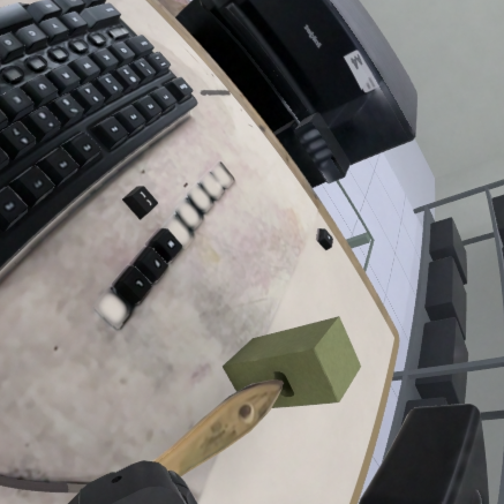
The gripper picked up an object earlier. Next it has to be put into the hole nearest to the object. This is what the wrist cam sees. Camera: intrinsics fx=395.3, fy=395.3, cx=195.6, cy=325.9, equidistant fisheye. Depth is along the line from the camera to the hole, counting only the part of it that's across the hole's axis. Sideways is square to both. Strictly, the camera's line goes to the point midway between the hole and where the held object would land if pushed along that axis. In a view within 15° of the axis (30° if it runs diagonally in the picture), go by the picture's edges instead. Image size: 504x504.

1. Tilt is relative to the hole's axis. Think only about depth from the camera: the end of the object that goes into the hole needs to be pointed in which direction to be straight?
Away from the camera

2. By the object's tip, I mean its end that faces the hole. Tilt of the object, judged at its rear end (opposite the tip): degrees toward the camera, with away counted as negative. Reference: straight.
-4°

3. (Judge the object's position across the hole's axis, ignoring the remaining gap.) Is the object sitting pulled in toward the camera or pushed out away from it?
Pulled in toward the camera, 3 mm.

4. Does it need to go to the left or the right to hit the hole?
right

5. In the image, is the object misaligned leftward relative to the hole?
Yes

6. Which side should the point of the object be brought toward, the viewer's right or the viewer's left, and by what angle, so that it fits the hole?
The viewer's left, 8°

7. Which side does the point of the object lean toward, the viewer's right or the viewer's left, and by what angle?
The viewer's right, 8°

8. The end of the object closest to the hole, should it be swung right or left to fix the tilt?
It should be swung left.
